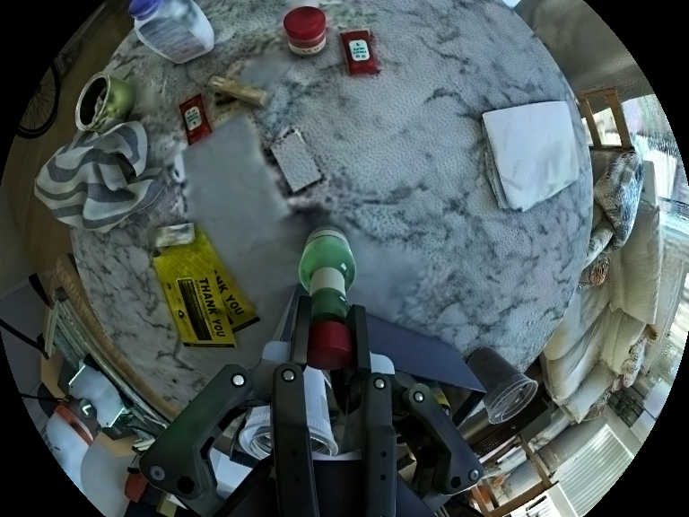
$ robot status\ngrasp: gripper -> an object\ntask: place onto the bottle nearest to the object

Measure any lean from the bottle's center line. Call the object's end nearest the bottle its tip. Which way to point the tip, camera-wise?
Away from the camera.
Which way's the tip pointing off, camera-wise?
Toward the camera.
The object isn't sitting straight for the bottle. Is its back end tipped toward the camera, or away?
Away
